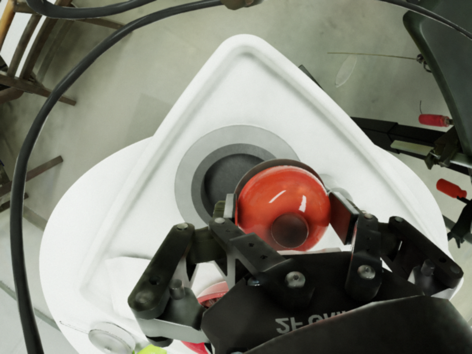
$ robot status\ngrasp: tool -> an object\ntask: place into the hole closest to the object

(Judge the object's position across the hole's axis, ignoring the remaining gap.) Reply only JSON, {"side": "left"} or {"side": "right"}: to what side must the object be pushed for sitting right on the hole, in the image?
{"side": "left"}
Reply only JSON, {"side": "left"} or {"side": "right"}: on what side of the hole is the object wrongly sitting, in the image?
{"side": "right"}
